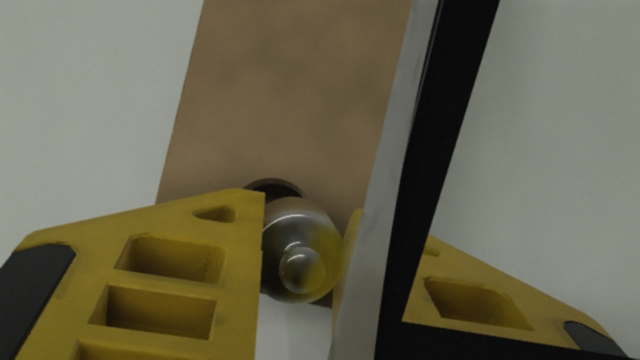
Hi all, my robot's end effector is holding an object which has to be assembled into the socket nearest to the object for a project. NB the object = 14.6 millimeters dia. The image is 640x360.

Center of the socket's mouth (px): (271, 222)
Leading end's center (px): (290, 239)
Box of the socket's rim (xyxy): [227, 178, 314, 266]
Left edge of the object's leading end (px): (246, 239)
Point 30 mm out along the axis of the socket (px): (266, 215)
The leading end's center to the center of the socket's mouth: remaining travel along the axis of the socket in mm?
Unclear from nearly end-on: probably 0 to 9 mm. A look from the side would settle it.
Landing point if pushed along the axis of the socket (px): (290, 239)
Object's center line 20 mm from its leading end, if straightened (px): (290, 238)
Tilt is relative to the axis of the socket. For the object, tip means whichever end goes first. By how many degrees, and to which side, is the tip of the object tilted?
5° to the left
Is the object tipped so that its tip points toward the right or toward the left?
Its tip points toward the left.
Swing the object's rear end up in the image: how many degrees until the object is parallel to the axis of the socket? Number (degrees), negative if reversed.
13
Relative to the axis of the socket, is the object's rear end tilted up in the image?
No
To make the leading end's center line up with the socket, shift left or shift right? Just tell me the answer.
Left
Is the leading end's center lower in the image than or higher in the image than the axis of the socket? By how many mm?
Lower, 3.0 mm
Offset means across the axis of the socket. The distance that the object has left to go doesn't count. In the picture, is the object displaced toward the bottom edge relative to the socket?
Yes
